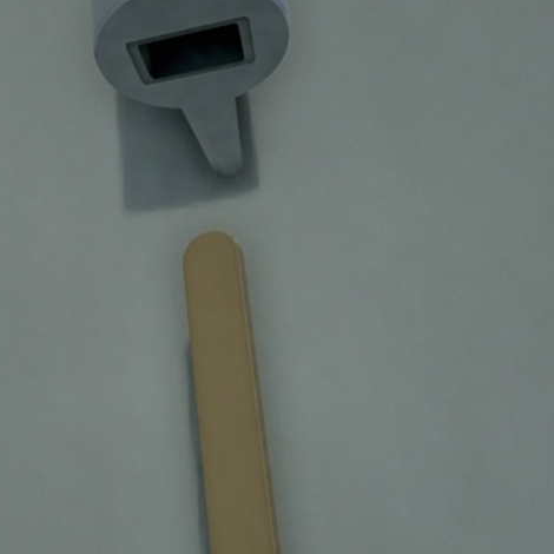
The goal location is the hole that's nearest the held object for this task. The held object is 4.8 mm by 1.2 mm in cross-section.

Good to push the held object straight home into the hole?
Not yet. Twist the held object 13.1 deg clockwise, as seen from its tail end. Then slide it straight in.
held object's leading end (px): (209, 233)
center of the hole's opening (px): (192, 52)
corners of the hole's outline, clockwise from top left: (136, 44), (238, 22), (245, 60), (151, 80)
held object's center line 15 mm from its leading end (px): (231, 424)
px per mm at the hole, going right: 11.5
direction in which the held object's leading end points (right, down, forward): [-0.09, -0.96, 0.27]
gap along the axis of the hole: 17.0 mm
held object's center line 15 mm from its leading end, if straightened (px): (229, 424)
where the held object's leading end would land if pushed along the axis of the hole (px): (190, 52)
